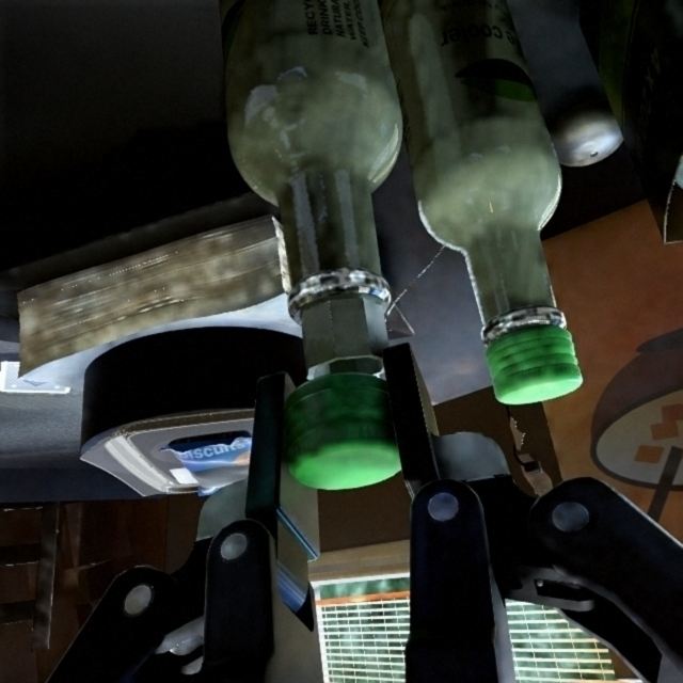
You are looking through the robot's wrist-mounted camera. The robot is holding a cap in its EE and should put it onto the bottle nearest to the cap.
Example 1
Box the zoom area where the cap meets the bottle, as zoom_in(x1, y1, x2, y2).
zoom_in(230, 320, 420, 510)
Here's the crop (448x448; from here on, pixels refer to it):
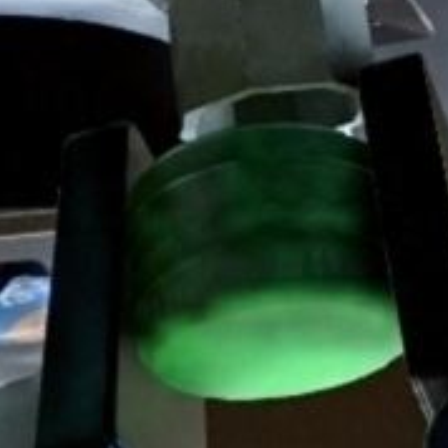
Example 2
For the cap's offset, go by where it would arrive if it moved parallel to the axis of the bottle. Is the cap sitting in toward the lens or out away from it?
in
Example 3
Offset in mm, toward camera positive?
3.2 mm
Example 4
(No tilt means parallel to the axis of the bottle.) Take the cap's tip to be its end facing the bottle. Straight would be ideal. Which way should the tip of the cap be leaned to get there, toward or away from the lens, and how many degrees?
Toward the lens, 12°
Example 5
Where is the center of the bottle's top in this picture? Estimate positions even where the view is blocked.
(279, 118)
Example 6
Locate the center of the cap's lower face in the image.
(258, 182)
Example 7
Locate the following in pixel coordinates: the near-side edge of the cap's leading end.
(247, 116)
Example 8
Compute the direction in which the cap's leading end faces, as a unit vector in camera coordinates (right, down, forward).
[-0.12, -0.83, 0.54]
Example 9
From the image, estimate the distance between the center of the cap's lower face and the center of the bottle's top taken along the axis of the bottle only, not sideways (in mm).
7.1 mm
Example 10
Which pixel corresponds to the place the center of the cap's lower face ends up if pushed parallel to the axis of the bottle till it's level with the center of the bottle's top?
(248, 112)
